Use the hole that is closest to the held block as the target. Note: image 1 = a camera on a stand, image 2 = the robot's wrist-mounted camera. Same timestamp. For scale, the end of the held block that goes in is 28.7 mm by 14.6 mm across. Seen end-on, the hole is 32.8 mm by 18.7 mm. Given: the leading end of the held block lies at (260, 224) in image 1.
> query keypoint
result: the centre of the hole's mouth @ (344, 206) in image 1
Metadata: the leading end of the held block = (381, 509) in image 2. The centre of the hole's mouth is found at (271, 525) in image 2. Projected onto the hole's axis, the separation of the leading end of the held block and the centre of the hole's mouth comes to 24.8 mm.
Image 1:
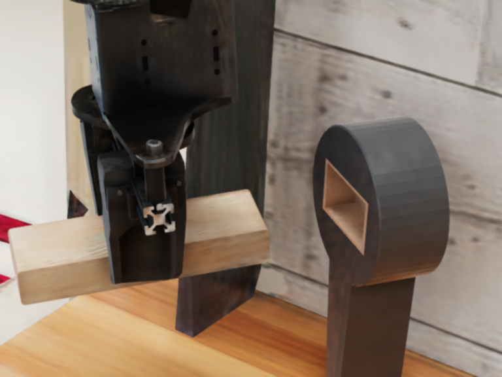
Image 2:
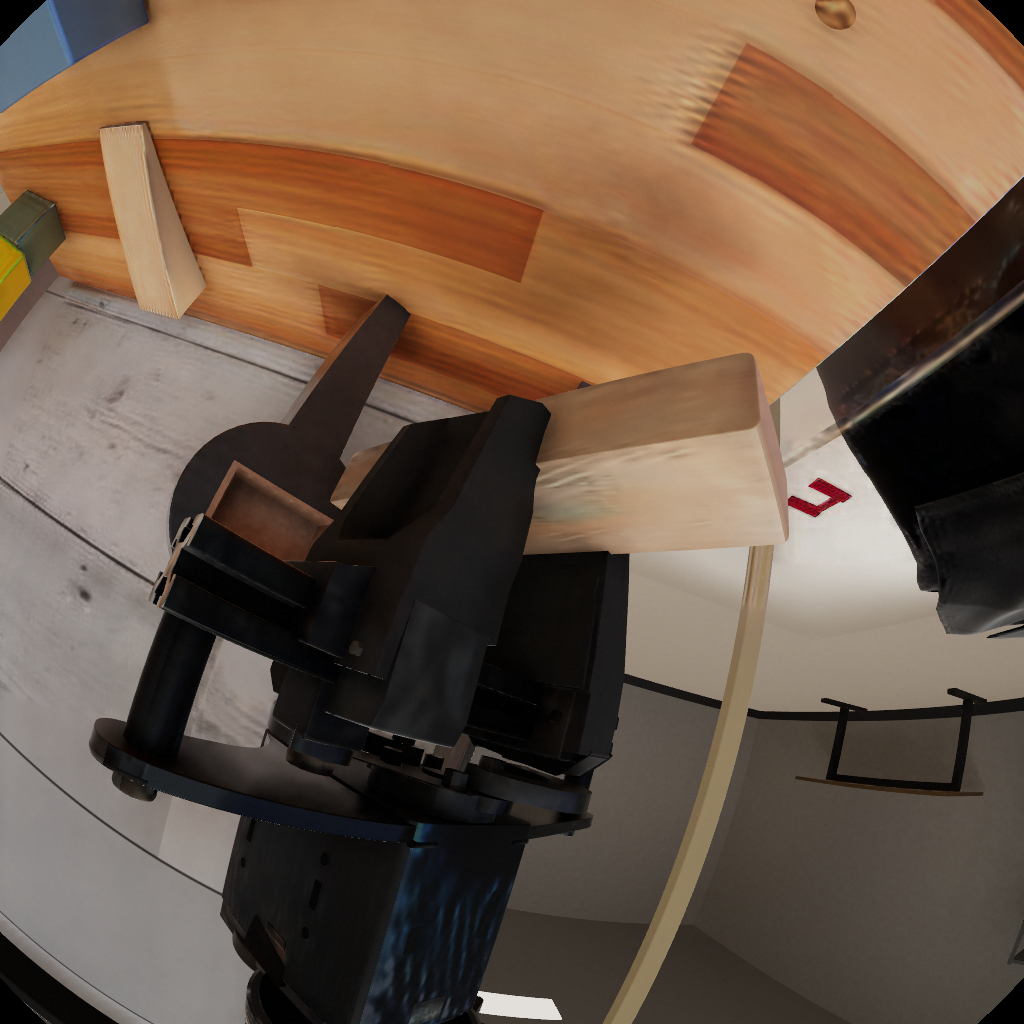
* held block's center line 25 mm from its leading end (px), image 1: (194, 236)
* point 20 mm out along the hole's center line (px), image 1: (293, 213)
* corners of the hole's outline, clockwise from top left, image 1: (327, 162), (365, 204), (361, 250), (324, 207)
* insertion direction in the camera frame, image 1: [0.93, -0.14, 0.34]
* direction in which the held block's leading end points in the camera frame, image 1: [0.97, -0.17, 0.19]
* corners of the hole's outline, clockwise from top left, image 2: (238, 466), (333, 523), (307, 582), (206, 527)
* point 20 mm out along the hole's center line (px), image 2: (292, 522)
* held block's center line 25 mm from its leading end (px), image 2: (451, 498)
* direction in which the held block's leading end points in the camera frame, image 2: [-0.79, 0.09, 0.61]
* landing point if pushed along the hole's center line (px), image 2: (343, 514)
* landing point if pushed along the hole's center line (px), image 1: (322, 215)
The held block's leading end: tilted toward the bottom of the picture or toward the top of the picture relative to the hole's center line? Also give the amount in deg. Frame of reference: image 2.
0°
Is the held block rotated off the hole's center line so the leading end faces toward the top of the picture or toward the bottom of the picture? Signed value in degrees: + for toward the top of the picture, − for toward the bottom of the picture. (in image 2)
0
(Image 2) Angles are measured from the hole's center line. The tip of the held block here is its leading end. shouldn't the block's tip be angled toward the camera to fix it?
no
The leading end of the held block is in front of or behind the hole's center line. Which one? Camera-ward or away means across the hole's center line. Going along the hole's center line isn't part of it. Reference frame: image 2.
behind
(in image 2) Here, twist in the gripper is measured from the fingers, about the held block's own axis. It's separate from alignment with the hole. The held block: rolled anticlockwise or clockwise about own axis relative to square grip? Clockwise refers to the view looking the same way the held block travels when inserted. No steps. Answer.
clockwise
